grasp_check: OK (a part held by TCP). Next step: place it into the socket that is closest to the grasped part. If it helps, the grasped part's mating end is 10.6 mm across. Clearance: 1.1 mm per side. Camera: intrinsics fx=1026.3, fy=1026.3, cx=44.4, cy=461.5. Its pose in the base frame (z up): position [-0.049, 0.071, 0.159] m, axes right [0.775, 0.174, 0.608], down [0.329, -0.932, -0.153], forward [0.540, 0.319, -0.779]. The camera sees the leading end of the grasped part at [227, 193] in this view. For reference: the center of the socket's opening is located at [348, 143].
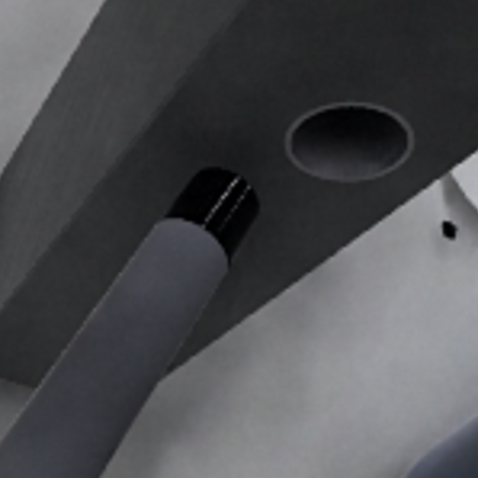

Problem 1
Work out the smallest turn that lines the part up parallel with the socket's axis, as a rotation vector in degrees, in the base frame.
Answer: [-10, 0, 20]
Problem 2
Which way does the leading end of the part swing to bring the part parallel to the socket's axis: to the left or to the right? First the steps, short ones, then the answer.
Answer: Leading end at [227, 193]
30 mm back along its center line: [99, 385]
If it were straight, that would be at [195, 428]
The difference has a component of 97.3 px to the left
At about 9.26 px/mm, that's 97.3 / 9.26 = 10.5 mm
Its tail end leans asin(10.5 / 30) = 20° that way, so its leading end points to the right
So: left
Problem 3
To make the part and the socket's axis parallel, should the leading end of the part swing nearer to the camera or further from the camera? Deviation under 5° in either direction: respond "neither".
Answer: nearer
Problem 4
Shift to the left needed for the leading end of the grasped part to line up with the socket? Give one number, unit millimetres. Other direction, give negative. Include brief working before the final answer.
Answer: Leading end at [227, 193], socket at [348, 143]
Gap along the axis ≈ 4.4 mm
Pushed straight in, it lands at [231, 162]
Its miss has a component of 113.7 px to the left
Scale that way ≈ 8.83 px/mm
Offset = 113.7 / 8.83 = 12.9 mm
So: -12.9
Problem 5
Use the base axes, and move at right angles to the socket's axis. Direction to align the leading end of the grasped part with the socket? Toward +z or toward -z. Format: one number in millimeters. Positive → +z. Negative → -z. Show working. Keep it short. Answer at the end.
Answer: Move to the right ≈ 12.9 mm, along [0.69, 0.00, 0.73]
Move further from the camera ≈ -4.5 mm, along [0.73, 0.00, -0.69]
z: 12.9 × 0.73 + -4.5 × -0.69 = 12.5 mm
So: 12.5
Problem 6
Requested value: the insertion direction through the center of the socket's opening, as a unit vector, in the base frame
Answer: [0.00, 1.00, 0.00]
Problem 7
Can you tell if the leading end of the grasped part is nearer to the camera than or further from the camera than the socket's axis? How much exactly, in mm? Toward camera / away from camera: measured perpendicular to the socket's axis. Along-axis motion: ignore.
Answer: further, 4.5 mm
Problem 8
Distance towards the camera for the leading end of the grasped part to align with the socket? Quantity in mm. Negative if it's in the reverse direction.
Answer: 4.5
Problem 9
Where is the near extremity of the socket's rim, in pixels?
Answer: [355, 106]
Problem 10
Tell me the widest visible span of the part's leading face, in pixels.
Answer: 75 px
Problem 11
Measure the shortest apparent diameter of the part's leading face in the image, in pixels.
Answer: 49 px
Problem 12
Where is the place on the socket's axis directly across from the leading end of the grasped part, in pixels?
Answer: [345, 176]
